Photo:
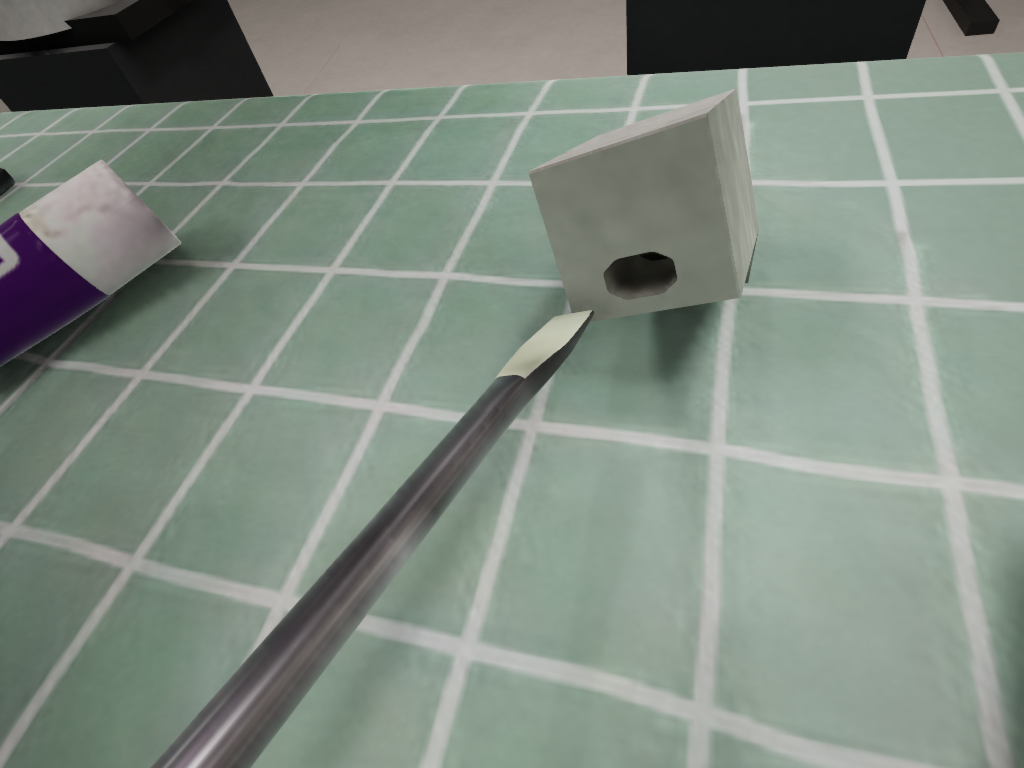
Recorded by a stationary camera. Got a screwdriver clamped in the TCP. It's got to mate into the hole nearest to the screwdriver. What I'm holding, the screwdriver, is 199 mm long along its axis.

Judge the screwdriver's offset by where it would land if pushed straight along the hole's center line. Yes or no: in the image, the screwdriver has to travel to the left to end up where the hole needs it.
No
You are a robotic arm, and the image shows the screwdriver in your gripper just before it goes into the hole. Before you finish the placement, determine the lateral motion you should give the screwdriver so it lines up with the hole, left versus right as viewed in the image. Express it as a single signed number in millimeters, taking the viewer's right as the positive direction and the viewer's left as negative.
+8.8 mm
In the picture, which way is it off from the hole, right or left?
left
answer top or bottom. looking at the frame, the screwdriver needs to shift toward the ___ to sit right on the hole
top
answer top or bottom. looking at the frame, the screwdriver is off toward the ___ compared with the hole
bottom
